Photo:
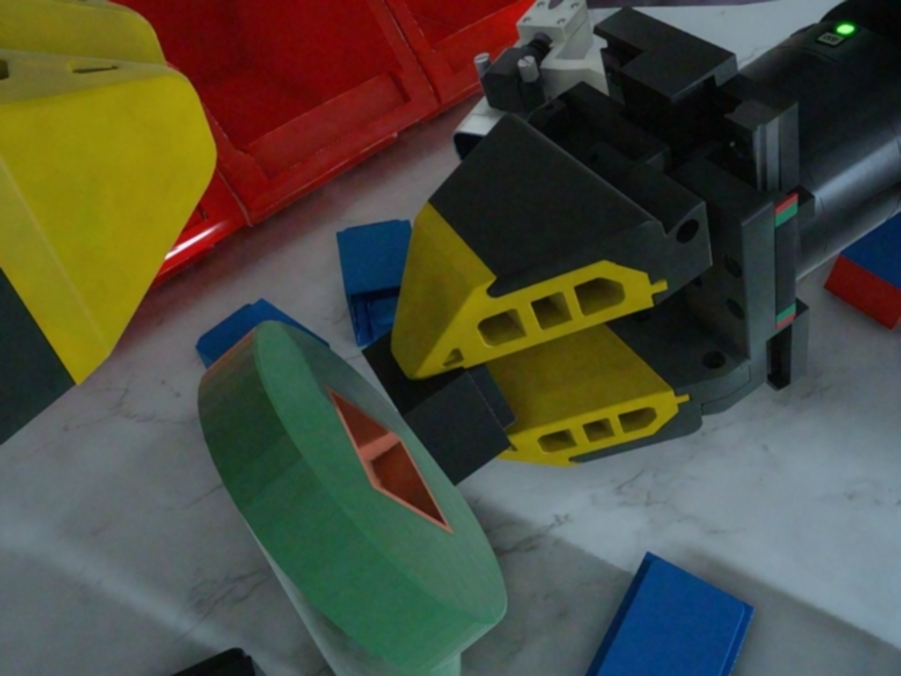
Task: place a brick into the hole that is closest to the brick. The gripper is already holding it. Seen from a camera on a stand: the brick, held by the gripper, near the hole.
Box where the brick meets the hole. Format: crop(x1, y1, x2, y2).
crop(280, 300, 560, 580)
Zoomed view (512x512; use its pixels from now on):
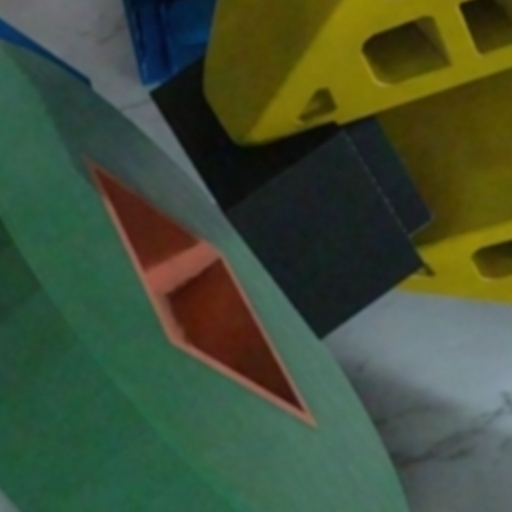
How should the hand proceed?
Swing the brick's tail end 5 degrees toward the top of the picture and 9 degrees to the near side, pivoting on its leading end. Turn it 7 degrees counterclockwise, as seen from its tail end. Move the brick 5 mm toward the bottom of the picture. Then slide it straight in.
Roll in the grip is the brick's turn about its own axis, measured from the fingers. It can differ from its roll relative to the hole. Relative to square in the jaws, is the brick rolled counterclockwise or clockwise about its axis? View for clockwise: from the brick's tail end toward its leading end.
Clockwise
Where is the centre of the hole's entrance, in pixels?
[200, 290]
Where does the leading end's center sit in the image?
[232, 215]
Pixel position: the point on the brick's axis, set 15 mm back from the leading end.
[316, 156]
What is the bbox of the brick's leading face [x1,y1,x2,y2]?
[146, 91, 320, 342]
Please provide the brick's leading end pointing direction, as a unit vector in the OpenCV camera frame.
[-0.82, 0.57, -0.07]
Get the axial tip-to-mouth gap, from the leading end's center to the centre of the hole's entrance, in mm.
11
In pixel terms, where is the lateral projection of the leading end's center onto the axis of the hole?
[255, 244]
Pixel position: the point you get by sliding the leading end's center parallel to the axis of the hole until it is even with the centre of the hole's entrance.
[177, 262]
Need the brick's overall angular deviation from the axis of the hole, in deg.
11
